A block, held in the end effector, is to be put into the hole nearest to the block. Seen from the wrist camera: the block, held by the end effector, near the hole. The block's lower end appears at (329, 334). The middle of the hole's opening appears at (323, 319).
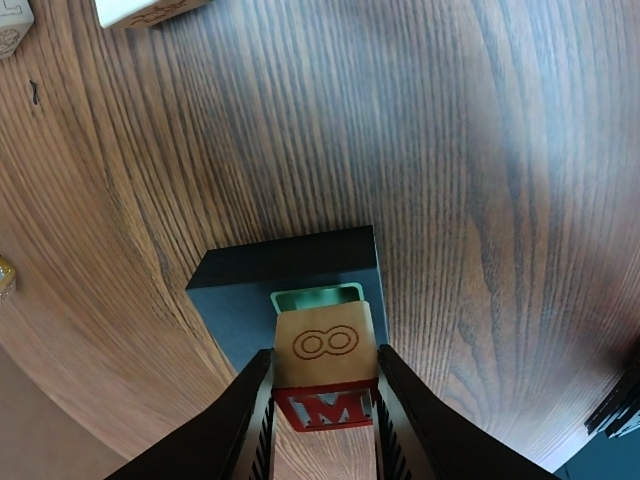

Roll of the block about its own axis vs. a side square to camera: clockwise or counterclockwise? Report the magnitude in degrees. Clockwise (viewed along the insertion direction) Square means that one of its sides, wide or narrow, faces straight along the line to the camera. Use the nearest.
8° counterclockwise
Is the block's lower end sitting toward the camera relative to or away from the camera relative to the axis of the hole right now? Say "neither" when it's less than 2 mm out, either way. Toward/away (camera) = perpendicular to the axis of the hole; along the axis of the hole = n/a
Toward
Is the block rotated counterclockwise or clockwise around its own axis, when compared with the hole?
Clockwise
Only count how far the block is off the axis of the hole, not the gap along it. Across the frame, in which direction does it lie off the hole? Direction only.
right
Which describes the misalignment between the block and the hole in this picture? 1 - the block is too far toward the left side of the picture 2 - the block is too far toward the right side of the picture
2
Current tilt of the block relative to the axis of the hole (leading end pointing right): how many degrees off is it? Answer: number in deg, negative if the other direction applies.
-5
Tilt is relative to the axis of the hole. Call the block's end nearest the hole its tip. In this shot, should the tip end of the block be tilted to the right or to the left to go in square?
It should be tilted to the right.
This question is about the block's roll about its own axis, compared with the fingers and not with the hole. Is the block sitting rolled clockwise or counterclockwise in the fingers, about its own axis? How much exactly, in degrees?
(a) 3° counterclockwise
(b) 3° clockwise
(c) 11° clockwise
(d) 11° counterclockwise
d
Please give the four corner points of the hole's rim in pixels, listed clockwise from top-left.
(273, 295), (357, 285), (368, 340), (295, 347)
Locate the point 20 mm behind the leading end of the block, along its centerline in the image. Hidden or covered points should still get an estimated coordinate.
(331, 382)
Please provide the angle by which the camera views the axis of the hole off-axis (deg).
47
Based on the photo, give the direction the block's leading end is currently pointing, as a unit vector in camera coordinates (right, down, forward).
[-0.02, -0.55, 0.84]
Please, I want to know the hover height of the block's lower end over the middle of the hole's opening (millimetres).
15
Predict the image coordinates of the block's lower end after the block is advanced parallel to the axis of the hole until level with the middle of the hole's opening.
(331, 305)
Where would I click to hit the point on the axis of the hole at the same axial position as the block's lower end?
(320, 349)
